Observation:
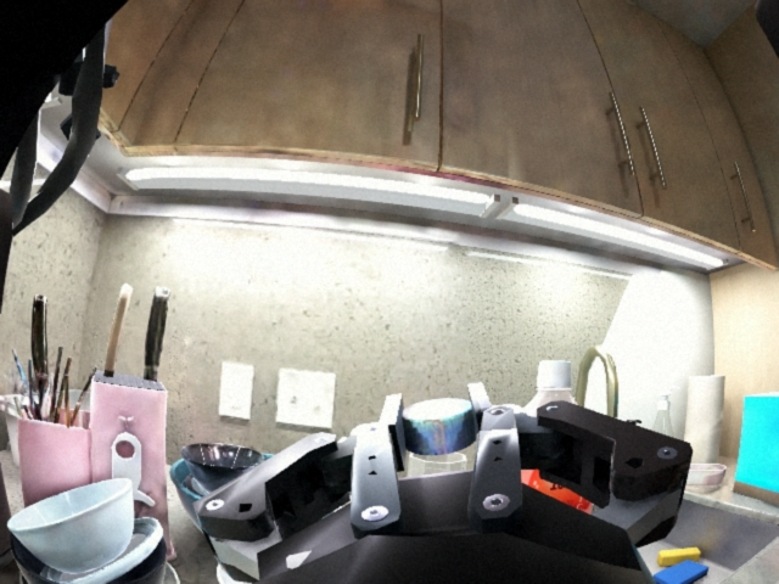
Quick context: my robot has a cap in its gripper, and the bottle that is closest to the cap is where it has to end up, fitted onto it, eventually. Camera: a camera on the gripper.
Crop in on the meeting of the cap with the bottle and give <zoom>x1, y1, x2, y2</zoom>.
<zoom>360, 380, 490, 510</zoom>
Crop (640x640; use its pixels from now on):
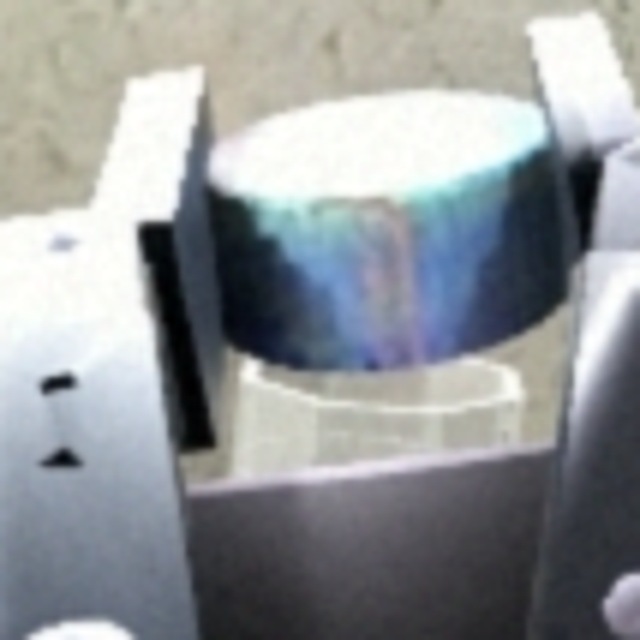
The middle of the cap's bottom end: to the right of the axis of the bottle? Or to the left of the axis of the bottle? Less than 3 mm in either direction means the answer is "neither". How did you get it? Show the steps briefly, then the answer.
Bottom at (393, 300), bottle at (382, 374)
Gap along the axis ≈ 8.2 mm
Pushed straight on, it lands at (385, 383)
Its miss has a component of 3.4 px to the right
Scale that way ≈ 10.61 px/mm
Offset = 3.4 / 10.61 = 0.3 mm
So: neither
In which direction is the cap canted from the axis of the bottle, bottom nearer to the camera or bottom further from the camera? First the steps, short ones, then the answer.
If it were straight, the cap would be seen about 79° from end-on
It's seen about 68° from end-on
Its back end leans 79 - 68 = 11° nearer to the camera, so its bottom points further from the camera
So: Further
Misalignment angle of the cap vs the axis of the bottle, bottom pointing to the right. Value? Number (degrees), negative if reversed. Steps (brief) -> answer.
Bottom at (393, 300)
10 mm back along its center line: (381, 201)
If it were straight, that would be at (402, 196)
The difference has a component of 20.2 px to the left
At about 10.85 px/mm, that's 20.2 / 10.85 = 1.9 mm
Its back end leans asin(1.9 / 10) = 11° that way, so its bottom points to the right
So: 11
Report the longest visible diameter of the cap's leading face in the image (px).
363
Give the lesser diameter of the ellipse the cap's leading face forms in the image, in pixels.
133
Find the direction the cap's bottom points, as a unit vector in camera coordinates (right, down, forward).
[0.14, 0.99, -0.04]
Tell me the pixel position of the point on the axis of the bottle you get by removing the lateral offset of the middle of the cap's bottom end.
(390, 292)
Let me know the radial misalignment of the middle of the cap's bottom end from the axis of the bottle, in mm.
3.4
